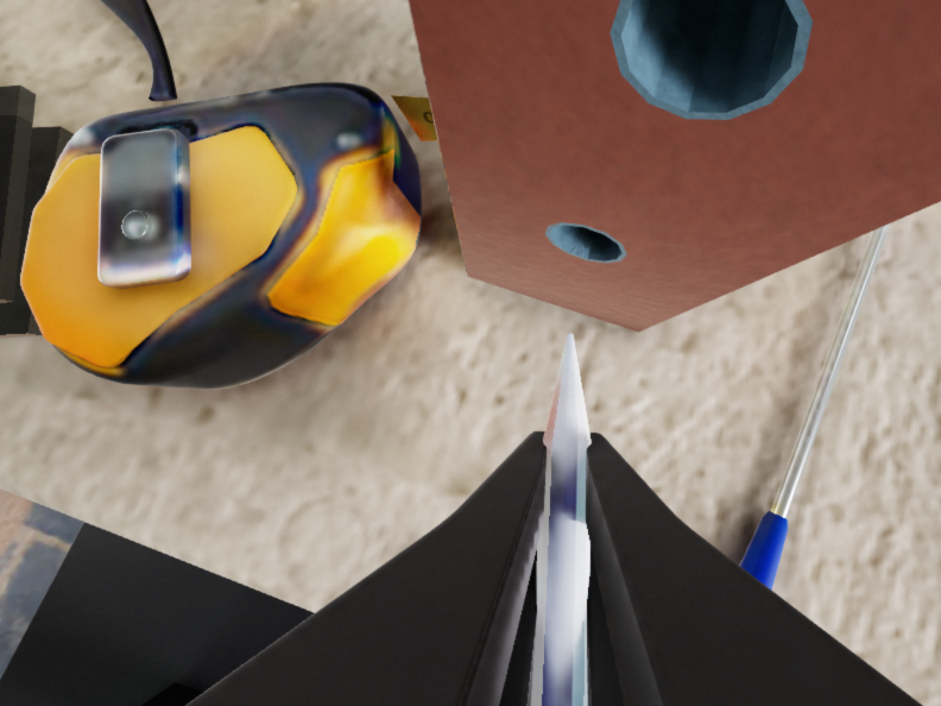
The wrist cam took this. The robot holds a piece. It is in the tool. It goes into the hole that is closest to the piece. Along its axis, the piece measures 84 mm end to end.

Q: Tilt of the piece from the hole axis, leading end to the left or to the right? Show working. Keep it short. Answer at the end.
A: Leading end at (570, 334)
30 mm back along its center line: (564, 529)
If it were straight, that would be at (516, 518)
The difference has a component of 47.2 px to the right
At about 6.65 px/mm, that's 47.2 / 6.65 = 7.1 mm
Its rear end leans asin(7.1 / 30) = 14° that way, so its leading end points to the left
Final answer: Left
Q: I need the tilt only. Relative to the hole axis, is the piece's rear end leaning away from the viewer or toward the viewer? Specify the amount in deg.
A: Toward, 8 degrees
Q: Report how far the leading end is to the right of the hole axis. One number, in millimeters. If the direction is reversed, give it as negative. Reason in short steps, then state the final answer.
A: Leading end at (570, 334), hole at (585, 244)
Gap along the axis ≈ 15.4 mm
Pushed straight in, it lands at (594, 250)
Its miss has a component of 10.3 px to the right
Scale that way ≈ 5.81 px/mm
Offset = 10.3 / 5.81 = 1.8 mm
Final answer: 1.8
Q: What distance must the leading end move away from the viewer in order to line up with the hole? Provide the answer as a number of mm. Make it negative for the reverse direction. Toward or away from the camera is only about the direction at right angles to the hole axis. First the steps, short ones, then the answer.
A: Leading end at (570, 334), hole at (585, 244)
Gap along the axis ≈ 15.4 mm
Pushed straight in, it lands at (594, 250)
Its miss has a component of 3.3 px away from the viewer
Scale that way ≈ 2.23 px/mm
Offset = 3.3 / 2.23 = 1.5 mm
Final answer: -1.5
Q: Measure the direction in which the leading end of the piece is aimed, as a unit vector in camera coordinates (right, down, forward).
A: [0.02, -0.95, 0.31]
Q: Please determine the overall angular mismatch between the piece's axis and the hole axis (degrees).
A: 16 degrees
